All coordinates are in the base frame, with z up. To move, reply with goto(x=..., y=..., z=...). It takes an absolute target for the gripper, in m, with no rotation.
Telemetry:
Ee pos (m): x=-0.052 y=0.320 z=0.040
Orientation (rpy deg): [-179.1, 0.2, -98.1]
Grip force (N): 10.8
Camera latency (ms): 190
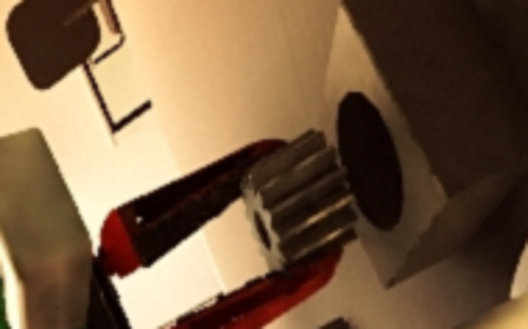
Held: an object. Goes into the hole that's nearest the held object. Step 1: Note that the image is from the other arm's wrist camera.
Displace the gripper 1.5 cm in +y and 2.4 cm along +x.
goto(x=-0.028, y=0.335, z=0.040)
